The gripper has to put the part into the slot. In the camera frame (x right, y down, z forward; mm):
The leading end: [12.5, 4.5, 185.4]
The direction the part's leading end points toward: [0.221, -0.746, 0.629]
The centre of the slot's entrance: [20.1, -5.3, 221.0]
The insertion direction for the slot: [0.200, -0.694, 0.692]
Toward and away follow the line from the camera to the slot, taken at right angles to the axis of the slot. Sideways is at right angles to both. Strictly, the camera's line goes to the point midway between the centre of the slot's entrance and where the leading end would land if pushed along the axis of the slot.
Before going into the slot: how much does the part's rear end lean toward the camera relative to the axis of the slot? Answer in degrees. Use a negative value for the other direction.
-5
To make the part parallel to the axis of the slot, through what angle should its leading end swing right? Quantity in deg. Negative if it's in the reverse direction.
-1
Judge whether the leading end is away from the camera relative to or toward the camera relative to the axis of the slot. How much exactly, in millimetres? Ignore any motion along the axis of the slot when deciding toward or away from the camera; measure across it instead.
18.2 mm toward
